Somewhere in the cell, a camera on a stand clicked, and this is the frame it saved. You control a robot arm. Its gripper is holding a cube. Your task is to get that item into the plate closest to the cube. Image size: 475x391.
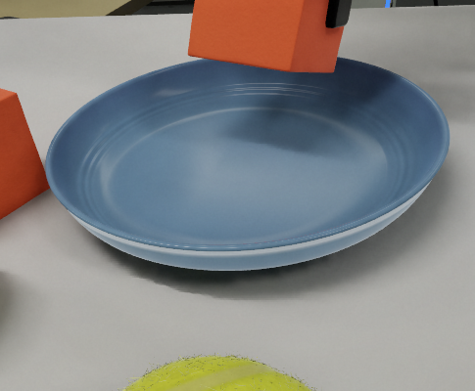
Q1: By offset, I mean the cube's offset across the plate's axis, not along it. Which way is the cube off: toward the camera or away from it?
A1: Away from the camera, 30.4 mm.

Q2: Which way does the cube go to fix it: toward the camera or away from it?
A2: Toward the camera, 30.4 mm.

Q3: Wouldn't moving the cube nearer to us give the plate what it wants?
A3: Yes

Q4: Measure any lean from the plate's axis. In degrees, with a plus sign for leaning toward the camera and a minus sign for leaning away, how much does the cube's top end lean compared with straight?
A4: -18°

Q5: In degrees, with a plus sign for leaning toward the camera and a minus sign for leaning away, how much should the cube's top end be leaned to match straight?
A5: +18°

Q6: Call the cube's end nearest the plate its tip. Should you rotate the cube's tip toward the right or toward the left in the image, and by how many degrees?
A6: Toward the right, 13°

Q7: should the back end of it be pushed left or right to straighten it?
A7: left

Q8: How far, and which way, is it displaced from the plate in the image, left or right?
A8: 17.3 mm right

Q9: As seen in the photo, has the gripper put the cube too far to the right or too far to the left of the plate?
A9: It has put it too far to the right.
